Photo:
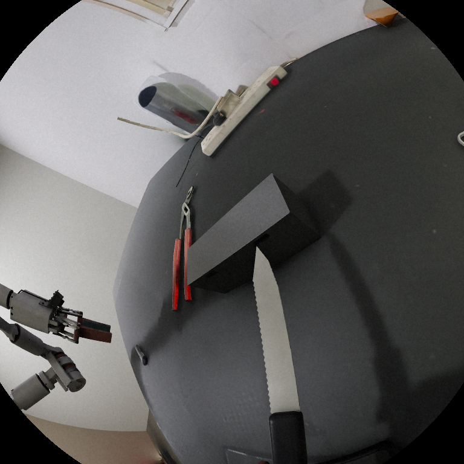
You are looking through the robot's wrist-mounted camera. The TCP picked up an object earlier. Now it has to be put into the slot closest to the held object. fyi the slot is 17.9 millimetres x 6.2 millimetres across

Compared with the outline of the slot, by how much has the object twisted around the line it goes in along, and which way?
Clockwise, 15°.

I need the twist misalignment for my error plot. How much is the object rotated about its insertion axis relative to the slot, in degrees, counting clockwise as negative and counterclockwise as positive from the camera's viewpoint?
-15°

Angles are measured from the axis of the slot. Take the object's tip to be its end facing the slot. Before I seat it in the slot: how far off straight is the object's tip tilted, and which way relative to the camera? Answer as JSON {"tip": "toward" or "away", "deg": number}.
{"tip": "away", "deg": 4}

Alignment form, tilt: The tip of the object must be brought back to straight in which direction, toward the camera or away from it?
The tip must be brought back 4° toward the camera.

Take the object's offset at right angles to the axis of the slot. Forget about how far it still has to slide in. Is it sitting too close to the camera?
Yes

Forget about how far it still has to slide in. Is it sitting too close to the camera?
Yes

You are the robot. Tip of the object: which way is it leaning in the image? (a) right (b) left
a

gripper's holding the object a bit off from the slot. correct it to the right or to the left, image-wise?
to the right

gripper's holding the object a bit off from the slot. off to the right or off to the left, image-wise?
to the left
